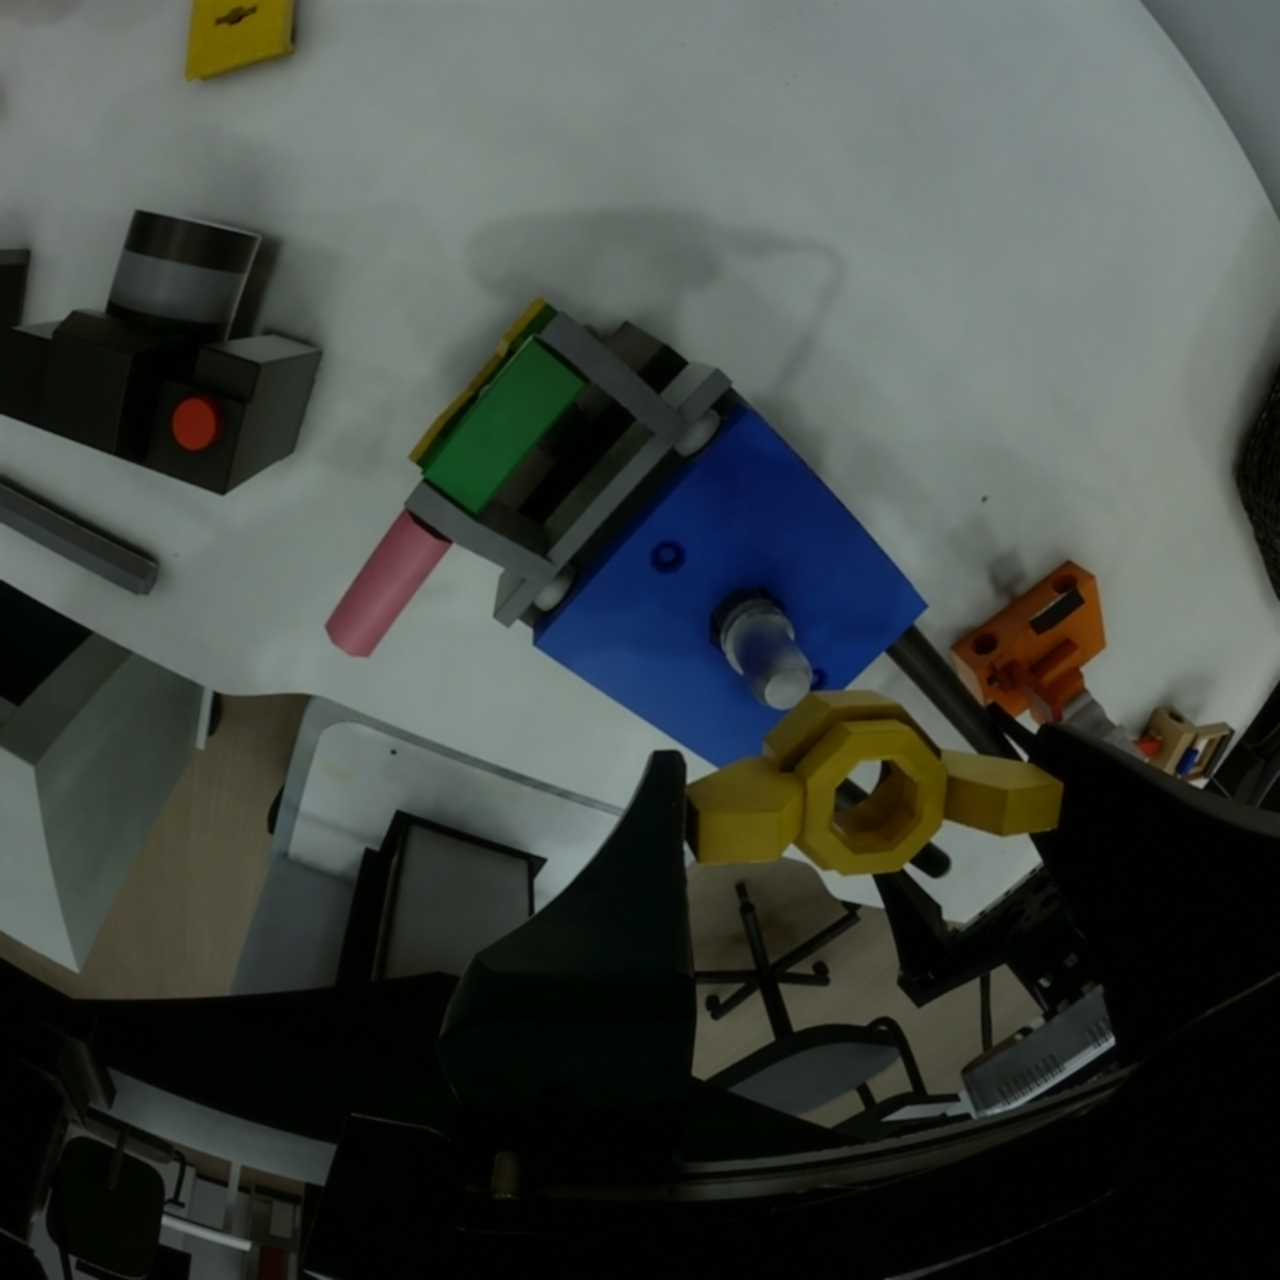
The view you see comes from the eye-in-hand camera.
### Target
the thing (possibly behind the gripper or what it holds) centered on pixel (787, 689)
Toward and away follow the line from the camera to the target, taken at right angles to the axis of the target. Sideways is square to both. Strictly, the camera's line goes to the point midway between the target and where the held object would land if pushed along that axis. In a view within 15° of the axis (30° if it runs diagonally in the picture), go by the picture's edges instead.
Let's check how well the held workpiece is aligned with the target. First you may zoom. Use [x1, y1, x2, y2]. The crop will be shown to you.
[680, 530, 1100, 950]
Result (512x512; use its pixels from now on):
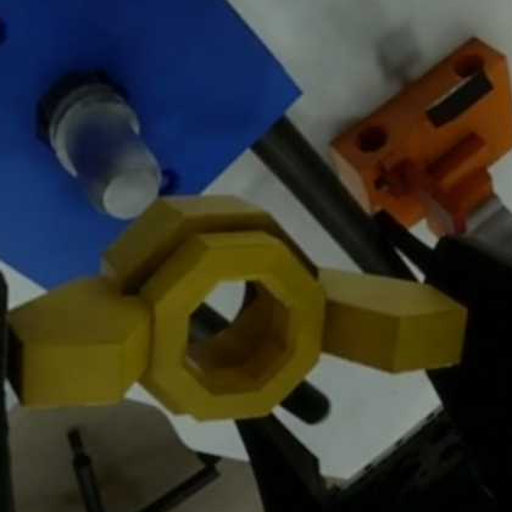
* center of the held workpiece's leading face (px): (190, 287)
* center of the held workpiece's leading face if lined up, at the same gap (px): (177, 273)
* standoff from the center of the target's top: 26 mm
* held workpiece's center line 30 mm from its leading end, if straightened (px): (258, 407)

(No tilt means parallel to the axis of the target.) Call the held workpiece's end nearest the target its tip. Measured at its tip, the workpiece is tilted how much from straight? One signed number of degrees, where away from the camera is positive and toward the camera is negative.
+25°

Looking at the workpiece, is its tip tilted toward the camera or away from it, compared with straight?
away
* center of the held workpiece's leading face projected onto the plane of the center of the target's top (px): (143, 209)
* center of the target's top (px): (131, 194)

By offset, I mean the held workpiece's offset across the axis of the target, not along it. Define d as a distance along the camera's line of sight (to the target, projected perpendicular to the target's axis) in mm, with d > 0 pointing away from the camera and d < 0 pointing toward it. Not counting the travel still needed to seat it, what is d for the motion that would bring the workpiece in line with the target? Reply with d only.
-5

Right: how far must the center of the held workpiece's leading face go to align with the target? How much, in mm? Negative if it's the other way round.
-1

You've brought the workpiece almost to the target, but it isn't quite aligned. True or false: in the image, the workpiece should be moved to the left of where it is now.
True
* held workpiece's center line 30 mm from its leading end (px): (248, 342)
